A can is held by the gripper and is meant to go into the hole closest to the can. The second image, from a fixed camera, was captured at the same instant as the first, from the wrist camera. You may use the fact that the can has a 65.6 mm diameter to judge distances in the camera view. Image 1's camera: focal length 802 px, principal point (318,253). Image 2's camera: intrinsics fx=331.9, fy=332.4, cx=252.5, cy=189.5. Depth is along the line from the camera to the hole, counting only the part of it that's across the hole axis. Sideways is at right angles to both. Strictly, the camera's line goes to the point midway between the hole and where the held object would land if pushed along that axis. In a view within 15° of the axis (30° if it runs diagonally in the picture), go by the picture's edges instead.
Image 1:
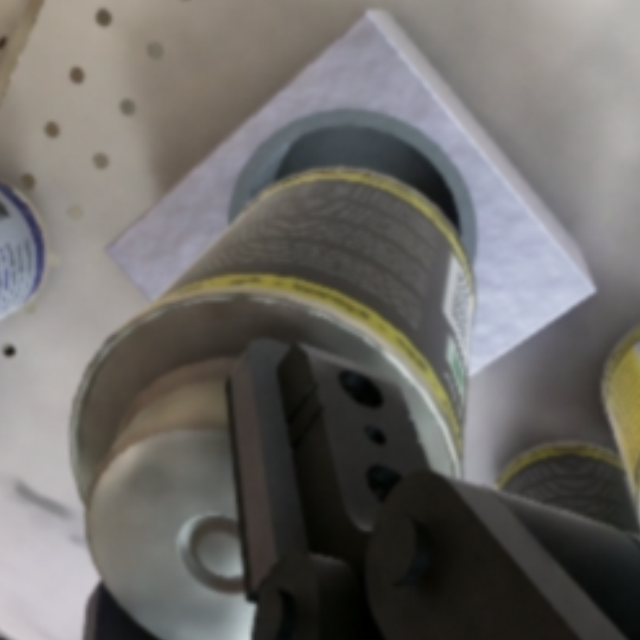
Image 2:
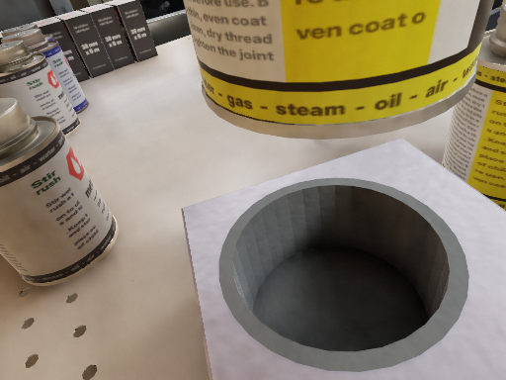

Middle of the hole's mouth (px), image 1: (348,236)
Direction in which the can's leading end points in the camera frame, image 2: [0.13, 0.75, 0.64]
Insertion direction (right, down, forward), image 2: [0.18, 0.77, 0.61]
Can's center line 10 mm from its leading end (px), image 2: (327,29)
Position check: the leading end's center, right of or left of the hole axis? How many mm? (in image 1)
7 mm right
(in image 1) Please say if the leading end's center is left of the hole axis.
No
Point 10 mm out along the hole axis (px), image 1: (343,244)
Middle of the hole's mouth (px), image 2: (332,248)
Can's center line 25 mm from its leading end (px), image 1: (324,335)
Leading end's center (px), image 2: (327,70)
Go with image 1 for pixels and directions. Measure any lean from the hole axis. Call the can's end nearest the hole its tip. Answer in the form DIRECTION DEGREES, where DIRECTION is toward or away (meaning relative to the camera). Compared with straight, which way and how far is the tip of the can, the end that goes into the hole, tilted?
toward 3.1
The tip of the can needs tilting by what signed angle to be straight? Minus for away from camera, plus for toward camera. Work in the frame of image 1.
-3.1°
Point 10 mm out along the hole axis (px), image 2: (331,229)
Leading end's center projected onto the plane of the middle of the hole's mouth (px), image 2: (333,231)
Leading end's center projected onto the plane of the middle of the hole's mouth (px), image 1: (374,232)
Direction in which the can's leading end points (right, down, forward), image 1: [0.21, -0.33, 0.92]
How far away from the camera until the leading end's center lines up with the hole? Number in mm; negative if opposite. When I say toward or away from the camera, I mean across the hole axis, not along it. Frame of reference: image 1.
5
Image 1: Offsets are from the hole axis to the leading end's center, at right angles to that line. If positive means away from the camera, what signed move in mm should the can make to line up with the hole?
+5 mm
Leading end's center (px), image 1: (344,293)
